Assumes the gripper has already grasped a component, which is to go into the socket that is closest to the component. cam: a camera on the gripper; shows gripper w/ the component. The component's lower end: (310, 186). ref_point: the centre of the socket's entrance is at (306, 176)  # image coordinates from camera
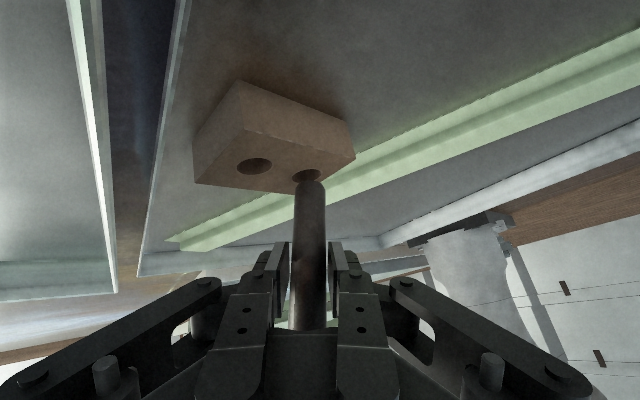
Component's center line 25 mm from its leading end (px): (309, 226)
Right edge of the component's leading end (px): (324, 185)
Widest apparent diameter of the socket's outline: 30 px
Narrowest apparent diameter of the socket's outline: 12 px
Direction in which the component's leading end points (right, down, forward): [0.01, -0.92, 0.40]
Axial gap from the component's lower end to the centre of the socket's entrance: 10.7 mm
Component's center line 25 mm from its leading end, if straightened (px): (318, 226)
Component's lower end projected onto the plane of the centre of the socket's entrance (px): (306, 169)
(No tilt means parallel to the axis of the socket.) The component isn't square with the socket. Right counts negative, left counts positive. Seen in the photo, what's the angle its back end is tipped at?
11.9°
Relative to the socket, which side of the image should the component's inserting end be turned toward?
Left
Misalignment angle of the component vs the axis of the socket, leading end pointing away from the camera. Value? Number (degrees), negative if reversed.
4.2
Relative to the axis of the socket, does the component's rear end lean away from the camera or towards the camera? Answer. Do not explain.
Towards
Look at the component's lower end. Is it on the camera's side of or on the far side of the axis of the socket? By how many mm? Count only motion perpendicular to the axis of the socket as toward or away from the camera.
Camera's side, 8.9 mm
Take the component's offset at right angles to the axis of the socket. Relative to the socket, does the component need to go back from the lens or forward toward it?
Back from the lens, 8.9 mm.
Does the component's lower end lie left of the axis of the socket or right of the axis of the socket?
Right
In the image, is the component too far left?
No
